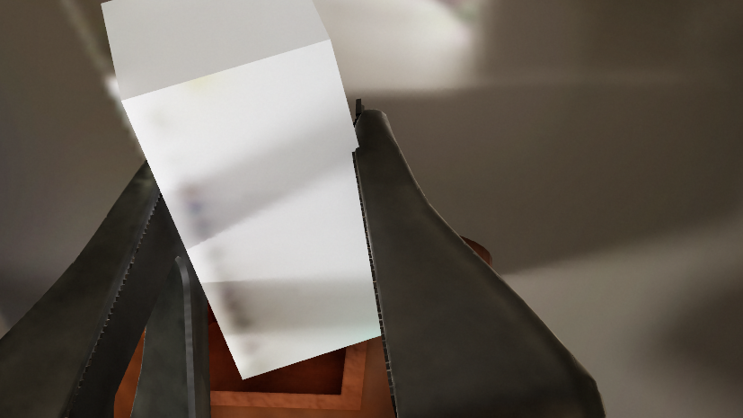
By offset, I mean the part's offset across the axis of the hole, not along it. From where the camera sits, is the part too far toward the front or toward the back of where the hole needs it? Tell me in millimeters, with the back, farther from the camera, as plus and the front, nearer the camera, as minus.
+2.9 mm
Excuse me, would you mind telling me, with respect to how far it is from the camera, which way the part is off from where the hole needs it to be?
Too far from the camera
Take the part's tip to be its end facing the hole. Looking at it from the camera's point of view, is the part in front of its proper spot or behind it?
behind
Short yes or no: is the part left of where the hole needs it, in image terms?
No
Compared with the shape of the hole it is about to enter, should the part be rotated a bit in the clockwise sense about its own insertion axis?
Yes
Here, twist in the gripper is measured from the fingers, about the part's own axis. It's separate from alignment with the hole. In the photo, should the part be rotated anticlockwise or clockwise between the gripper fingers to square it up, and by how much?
It should be rotated 12° clockwise between the fingers.
